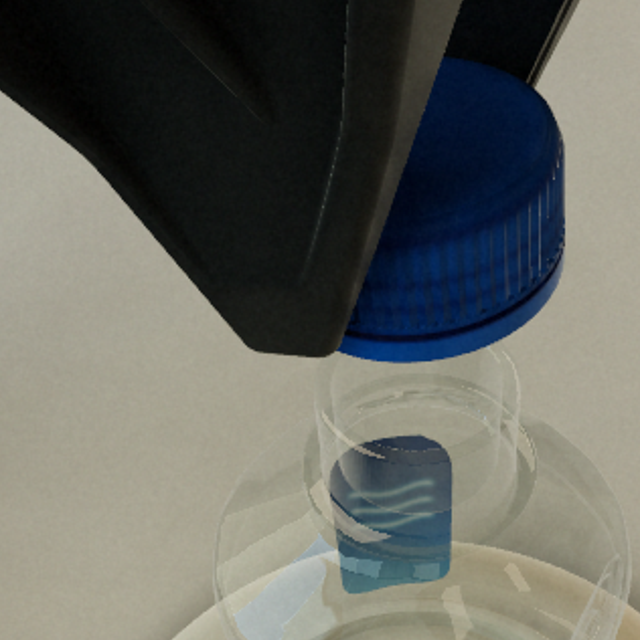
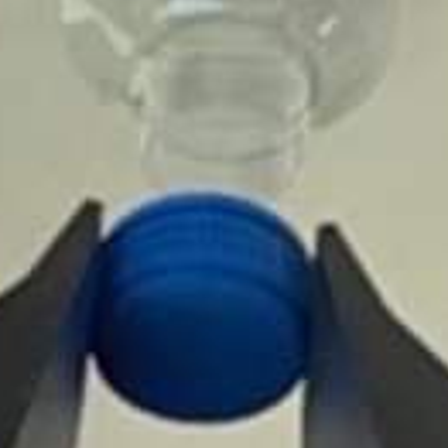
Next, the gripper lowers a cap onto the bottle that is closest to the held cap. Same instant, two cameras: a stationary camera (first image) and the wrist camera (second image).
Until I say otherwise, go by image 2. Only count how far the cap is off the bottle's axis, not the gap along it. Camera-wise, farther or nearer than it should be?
Farther
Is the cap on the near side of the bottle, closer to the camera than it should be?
No
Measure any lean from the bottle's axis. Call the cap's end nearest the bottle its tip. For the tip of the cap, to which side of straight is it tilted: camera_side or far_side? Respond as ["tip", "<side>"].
["tip", "far_side"]
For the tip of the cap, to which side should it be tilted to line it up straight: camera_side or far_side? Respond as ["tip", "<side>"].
["tip", "camera_side"]
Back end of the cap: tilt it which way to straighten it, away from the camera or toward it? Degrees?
Away from the camera, 4°
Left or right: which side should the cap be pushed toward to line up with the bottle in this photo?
right
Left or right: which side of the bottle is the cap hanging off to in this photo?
left
